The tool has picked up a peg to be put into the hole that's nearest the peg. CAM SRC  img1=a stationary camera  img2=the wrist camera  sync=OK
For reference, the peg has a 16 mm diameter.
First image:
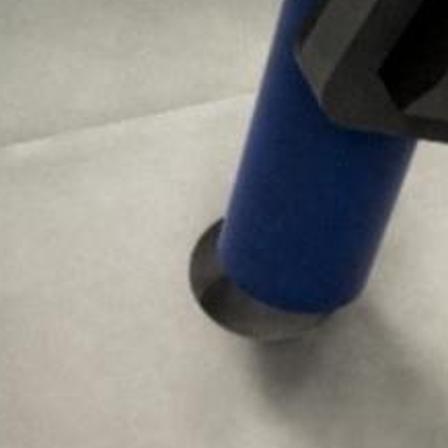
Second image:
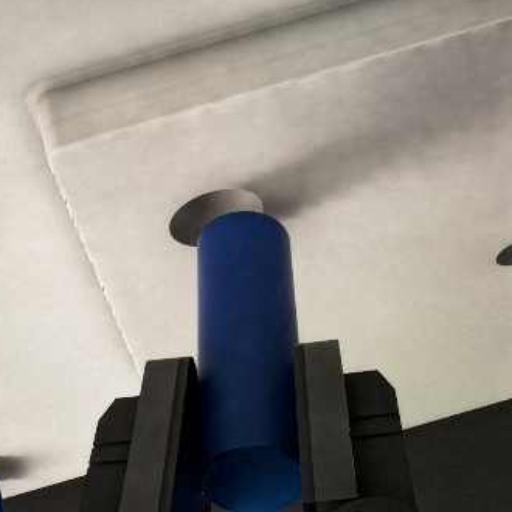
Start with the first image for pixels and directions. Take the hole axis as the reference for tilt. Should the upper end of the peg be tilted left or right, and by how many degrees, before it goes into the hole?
Left, 9 degrees

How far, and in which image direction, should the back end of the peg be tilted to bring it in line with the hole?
9° to the left

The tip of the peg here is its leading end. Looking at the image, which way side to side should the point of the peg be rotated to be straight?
Right

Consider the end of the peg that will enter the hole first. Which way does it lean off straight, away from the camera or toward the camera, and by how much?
Toward the camera, 16°

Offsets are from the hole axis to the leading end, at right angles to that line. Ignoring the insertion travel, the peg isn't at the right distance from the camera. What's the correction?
Move it farther from the camera.

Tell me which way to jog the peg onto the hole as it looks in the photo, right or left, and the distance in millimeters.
Left, 2.6 millimeters

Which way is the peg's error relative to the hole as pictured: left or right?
Right

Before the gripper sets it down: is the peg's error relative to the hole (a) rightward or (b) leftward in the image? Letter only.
a
